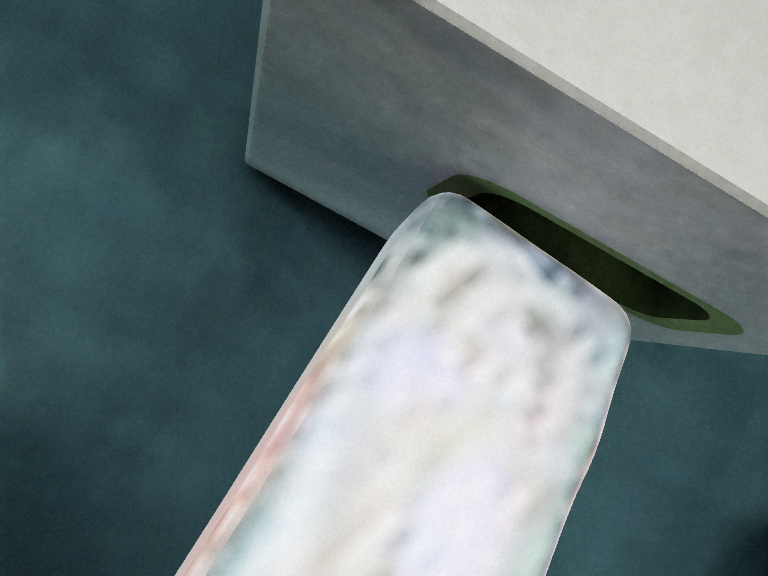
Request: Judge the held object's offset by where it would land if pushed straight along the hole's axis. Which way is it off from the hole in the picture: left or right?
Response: Left
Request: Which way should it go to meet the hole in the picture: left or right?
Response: Right
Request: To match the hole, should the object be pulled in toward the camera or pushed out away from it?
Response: Pushed out
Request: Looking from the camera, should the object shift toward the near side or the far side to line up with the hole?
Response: Far side
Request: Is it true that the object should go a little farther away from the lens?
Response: Yes
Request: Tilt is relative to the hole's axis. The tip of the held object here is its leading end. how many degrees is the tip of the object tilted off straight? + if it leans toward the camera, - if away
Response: -20°
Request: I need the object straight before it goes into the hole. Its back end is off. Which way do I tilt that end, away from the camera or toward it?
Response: Away from the camera.
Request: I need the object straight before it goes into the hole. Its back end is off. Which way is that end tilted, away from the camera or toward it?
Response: Toward the camera.
